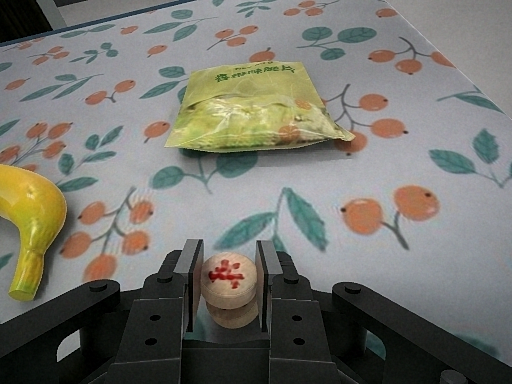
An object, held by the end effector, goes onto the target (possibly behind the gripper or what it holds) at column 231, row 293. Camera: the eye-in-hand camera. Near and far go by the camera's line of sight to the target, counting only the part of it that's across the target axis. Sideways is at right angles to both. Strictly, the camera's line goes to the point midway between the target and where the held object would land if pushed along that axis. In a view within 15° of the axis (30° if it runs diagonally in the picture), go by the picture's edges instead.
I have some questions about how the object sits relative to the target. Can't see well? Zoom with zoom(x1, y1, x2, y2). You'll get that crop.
zoom(160, 240, 270, 350)
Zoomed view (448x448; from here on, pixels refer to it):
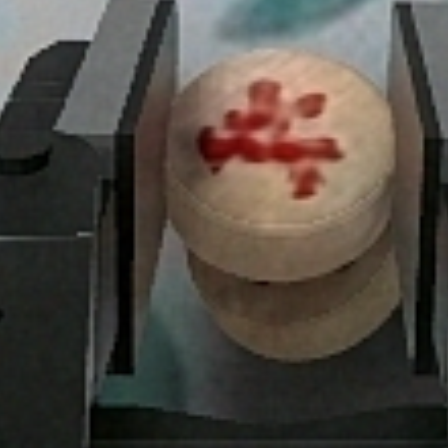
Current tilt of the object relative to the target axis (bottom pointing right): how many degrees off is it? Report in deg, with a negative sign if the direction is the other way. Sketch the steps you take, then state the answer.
Bottom at (280, 190)
10 mm back along its center line: (281, 125)
If it were straight, that would be at (256, 139)
The difference has a component of 28.8 px right
At about 9.96 px/mm, that's 28.8 / 9.96 = 2.9 mm
Its upper end leans asin(2.9 / 10) = 17° that way, so its bottom points left
Answer: -17
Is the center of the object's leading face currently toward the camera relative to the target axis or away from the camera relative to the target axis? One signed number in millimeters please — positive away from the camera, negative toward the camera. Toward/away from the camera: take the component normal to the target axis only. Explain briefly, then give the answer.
Bottom at (280, 190), target at (291, 217)
Gap along the axis ≈ 6.2 mm
Pushed straight on, it lands at (293, 219)
Its miss has a component of 2.4 px toward the camera
Scale that way ≈ 7.9 px/mm
Offset = 2.4 / 7.9 = 0.3 mm
Answer: -0.3
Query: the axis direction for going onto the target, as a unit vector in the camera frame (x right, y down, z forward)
[0.19, 0.69, 0.69]
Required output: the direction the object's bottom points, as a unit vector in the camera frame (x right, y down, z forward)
[-0.06, 0.81, 0.58]
